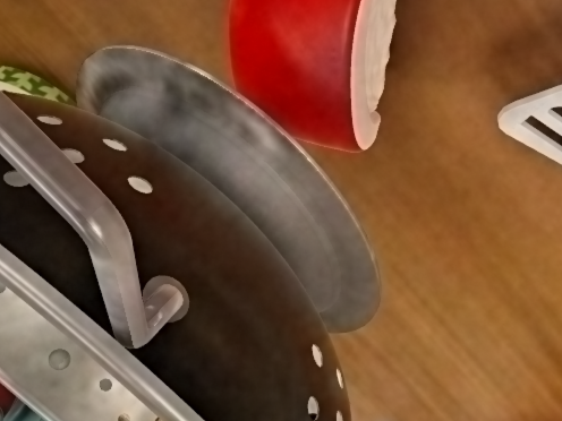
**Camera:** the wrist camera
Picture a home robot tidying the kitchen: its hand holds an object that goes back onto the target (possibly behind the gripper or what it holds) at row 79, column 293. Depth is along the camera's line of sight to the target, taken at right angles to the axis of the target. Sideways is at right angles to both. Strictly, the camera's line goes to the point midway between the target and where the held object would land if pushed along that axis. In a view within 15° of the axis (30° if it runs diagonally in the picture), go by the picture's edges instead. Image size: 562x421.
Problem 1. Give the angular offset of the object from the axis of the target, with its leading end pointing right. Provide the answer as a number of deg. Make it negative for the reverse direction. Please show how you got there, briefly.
Leading end at (222, 201)
30 mm back along its center line: (91, 344)
If it were straight, that would be at (115, 350)
The difference has a component of 23.2 px left
At about 7.2 px/mm, that's 23.2 / 7.2 = 3.2 mm
Its rear end leans asin(3.2 / 30) = 6° that way, so its leading end points right
Answer: 6

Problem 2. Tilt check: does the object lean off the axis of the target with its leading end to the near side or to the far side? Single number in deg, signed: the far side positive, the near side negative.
-9

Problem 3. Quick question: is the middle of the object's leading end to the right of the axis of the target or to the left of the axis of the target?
Right

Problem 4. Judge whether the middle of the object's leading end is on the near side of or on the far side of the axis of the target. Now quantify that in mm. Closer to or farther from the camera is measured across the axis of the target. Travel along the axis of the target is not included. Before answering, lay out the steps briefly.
Leading end at (222, 201), target at (293, 79)
Gap along the axis ≈ 34.1 mm
Pushed straight on, it lands at (309, 77)
Its miss has a component of 11.2 px to the near side
Scale that way ≈ 3.72 px/mm
Offset = 11.2 / 3.72 = 3.0 mm
Answer: 3.0 mm to the near side
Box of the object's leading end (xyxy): [79, 45, 384, 327]
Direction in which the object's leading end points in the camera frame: [0.57, -0.68, 0.47]
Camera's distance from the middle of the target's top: 14.4 cm
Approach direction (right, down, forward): [0.42, -0.68, 0.60]
